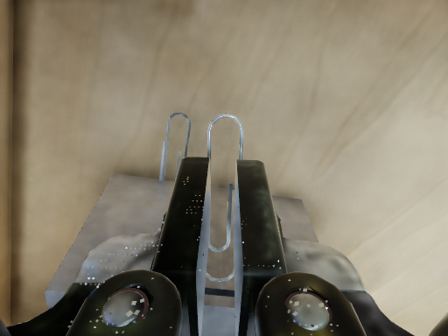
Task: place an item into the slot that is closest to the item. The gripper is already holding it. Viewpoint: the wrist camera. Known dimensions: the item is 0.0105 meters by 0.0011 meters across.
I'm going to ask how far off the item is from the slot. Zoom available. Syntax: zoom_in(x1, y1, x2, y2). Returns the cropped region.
zoom_in(150, 136, 350, 336)
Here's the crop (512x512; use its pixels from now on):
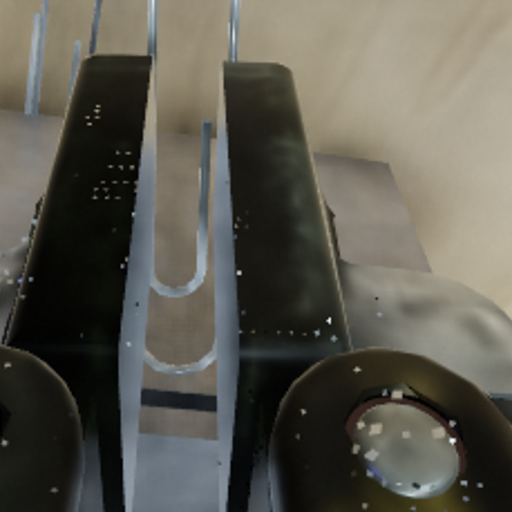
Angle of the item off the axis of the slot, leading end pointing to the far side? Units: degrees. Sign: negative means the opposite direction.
-12.5
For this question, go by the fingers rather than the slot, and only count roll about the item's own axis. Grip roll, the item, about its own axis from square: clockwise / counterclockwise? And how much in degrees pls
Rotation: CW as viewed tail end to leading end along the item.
1.5° counterclockwise
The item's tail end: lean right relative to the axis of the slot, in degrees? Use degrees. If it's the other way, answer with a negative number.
-11.0
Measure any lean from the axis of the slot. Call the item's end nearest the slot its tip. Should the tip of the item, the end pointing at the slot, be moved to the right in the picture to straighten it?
No
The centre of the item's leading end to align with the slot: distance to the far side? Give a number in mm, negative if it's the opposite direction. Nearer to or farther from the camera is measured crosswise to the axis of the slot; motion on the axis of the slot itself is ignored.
-2
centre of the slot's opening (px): (173, 399)
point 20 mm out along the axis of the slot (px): (206, 272)
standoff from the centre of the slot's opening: 1 mm
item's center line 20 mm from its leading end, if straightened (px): (211, 246)
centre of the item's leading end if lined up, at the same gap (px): (175, 391)
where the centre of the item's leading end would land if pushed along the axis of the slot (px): (176, 383)
